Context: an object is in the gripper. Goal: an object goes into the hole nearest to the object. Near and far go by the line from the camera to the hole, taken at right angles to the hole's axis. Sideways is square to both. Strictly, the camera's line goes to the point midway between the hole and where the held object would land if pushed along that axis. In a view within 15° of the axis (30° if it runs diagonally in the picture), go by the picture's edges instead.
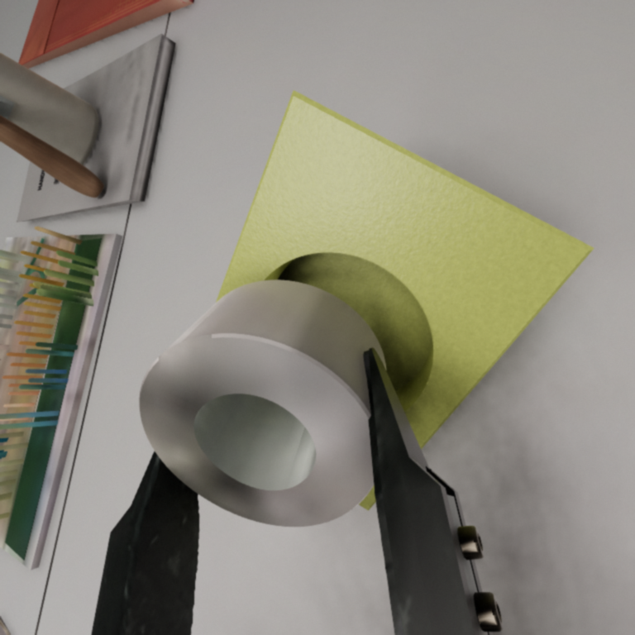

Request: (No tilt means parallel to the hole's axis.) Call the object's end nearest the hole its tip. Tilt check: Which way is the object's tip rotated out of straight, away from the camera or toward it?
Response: The tip is rotated 3° toward the camera.
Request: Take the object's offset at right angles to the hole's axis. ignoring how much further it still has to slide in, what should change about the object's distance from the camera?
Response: make it closer
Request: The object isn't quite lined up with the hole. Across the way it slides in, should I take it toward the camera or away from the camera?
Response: toward
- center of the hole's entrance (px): [332, 348]
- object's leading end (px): [288, 369]
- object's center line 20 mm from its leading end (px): [269, 410]
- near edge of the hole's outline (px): [388, 270]
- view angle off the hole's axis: 29°
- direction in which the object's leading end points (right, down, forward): [0.20, -0.45, 0.87]
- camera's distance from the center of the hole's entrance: 12.1 cm
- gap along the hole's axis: 8.2 mm
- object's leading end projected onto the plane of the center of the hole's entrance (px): [297, 358]
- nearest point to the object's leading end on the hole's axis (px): [325, 359]
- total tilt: 8°
